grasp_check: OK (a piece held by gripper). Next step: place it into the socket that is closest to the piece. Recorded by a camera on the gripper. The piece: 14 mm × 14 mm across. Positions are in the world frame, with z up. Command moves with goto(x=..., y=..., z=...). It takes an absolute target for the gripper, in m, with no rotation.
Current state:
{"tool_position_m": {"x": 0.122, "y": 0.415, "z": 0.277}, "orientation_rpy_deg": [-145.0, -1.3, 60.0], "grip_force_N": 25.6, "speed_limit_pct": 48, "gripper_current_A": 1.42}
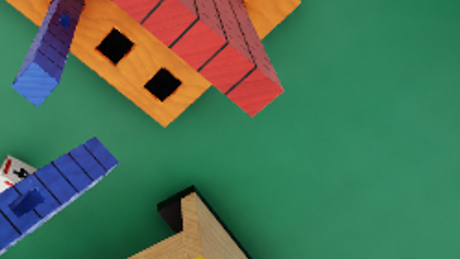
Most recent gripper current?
1.42 A
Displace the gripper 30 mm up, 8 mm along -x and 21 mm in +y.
goto(x=0.114, y=0.436, z=0.307)
